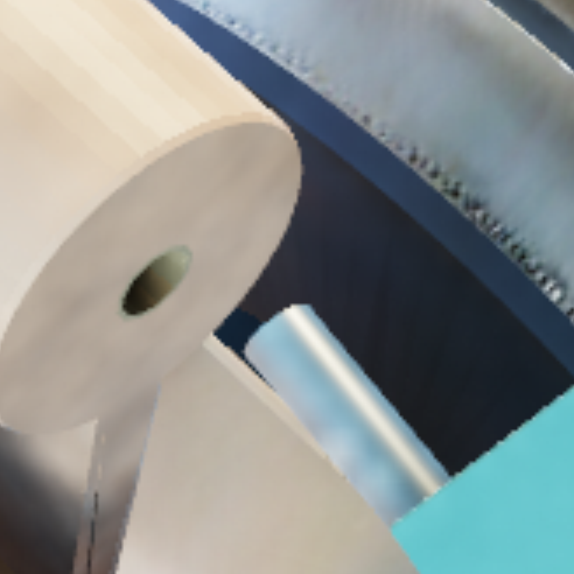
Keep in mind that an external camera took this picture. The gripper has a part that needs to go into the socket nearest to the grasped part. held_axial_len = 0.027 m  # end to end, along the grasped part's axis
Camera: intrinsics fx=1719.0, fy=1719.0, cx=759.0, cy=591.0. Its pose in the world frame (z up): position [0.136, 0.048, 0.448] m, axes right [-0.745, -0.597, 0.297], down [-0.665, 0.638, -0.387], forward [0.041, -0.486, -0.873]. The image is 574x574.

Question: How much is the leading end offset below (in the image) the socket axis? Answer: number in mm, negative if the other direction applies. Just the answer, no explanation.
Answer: -3.4
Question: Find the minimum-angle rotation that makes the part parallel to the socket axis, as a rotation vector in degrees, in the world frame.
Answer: [0, 5, 7]
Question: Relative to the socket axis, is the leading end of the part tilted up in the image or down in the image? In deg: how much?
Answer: Up, 8°
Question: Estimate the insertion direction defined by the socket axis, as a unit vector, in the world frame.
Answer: [1.00, 0.00, 0.00]
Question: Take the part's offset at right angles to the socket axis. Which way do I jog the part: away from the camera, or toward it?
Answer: away
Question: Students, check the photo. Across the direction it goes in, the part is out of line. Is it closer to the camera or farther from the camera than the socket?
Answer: Closer
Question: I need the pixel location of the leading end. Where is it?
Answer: [277, 331]
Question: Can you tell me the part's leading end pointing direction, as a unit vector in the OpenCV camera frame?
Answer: [-0.64, -0.77, 0.02]
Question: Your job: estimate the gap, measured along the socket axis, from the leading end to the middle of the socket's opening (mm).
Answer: 12.2 mm
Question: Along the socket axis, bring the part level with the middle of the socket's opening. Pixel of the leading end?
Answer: [155, 221]
